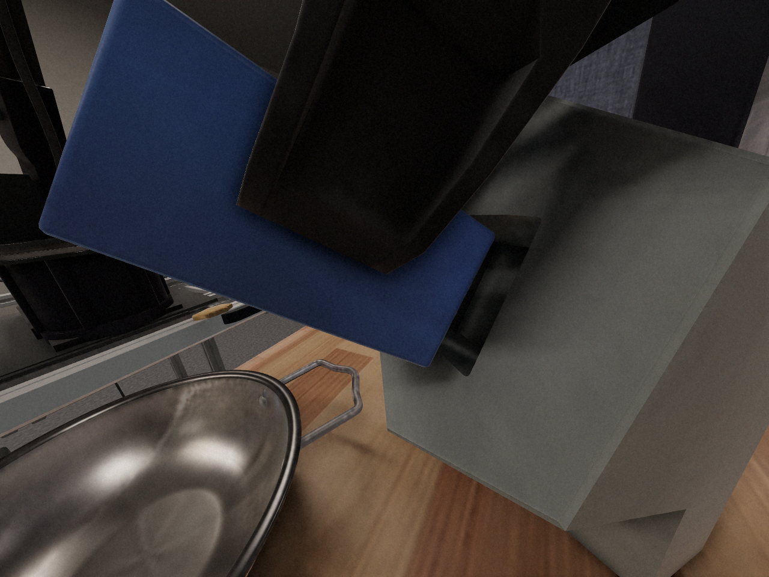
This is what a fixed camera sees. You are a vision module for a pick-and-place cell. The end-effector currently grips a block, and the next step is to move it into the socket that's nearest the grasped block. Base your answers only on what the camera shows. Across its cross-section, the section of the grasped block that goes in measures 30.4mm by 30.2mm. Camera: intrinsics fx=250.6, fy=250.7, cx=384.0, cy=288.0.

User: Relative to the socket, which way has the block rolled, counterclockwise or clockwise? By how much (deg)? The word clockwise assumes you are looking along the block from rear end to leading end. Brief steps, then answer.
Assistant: Across its leading end, its midline runs from x=402, y=339 to x=458, y=233
Matched to the socket, that would run from x=402, y=338 to x=459, y=233
So it's rolled about 2° counterclockwise
So: 2 degrees counterclockwise
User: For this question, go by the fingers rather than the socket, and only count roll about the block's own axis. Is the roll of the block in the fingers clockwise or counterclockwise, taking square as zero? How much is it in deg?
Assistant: 1 degree counterclockwise
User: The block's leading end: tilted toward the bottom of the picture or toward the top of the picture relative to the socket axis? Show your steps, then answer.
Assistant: Leading end at x=430, y=287
50 mm back along its center line: x=211, y=176
If it were straight, that would be at x=196, y=202
The difference has a component of 30.6 px toward the top of the picture
At about 5.81 px/mm, that's 30.6 / 5.81 = 5.3 mm
Its rear end leans asin(5.3 / 50) = 6° that way, so its leading end points toward the bottom of the picture
So: Down
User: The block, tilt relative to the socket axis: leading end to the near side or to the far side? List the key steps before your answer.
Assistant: If it were straight, the block would be seen about 57° from end-on
It's seen about 59° from end-on
Its rear end leans 59 - 57 = 2° to the far side, so its leading end points to the near side
So: Near side
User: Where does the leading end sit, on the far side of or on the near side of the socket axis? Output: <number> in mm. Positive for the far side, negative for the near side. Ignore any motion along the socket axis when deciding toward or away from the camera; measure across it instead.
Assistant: 0.4
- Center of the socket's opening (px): x=453, y=279
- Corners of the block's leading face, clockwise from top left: x=429, y=231, x=503, y=235, x=430, y=371, x=385, y=319
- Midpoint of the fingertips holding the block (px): x=313, y=244
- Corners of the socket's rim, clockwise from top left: x=444, y=213, x=546, y=215, x=467, y=379, x=401, y=315
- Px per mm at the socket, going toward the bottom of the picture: 3.9
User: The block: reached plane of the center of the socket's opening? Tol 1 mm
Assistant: No
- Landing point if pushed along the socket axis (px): x=446, y=293
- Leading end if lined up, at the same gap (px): x=436, y=272
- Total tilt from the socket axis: 7 degrees
